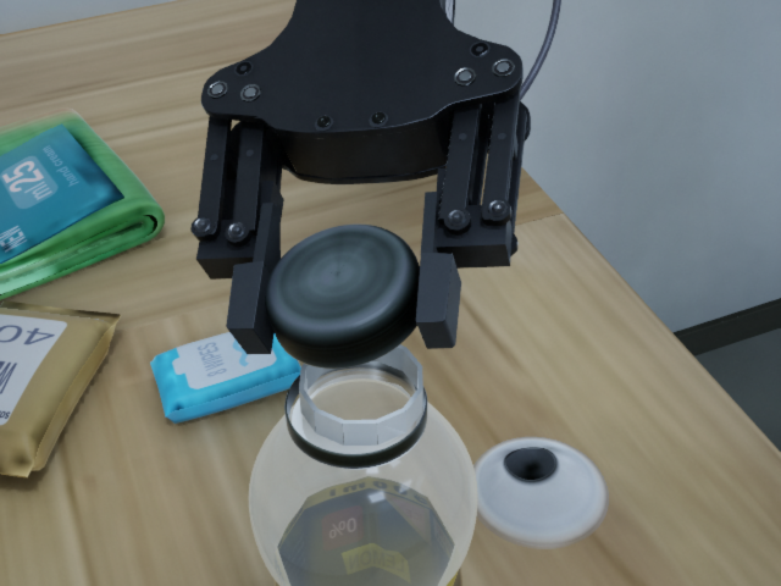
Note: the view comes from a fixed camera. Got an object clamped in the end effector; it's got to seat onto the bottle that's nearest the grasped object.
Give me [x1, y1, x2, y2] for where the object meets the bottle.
[240, 190, 520, 470]
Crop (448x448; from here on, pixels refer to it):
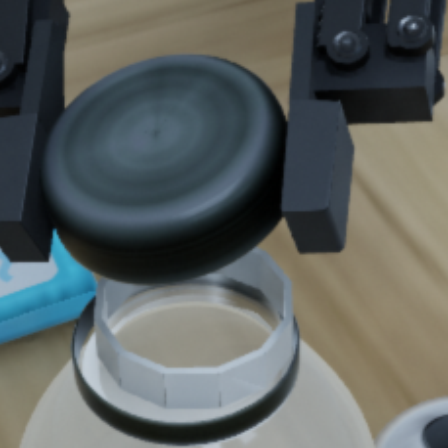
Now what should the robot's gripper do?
Tilt the object's back end 12.8° to the right and 5.2° away from the viewer, pivoting on its bottom. Shift the object 2 mm to the right and 2 mm away from the viewer. Then slide it straight on.
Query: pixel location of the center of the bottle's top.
(193, 300)
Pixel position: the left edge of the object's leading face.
(54, 212)
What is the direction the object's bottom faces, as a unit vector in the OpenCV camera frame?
[0.23, 0.67, 0.71]
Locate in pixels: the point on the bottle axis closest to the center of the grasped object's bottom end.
(187, 181)
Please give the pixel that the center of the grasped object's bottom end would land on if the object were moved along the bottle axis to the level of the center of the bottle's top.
(181, 307)
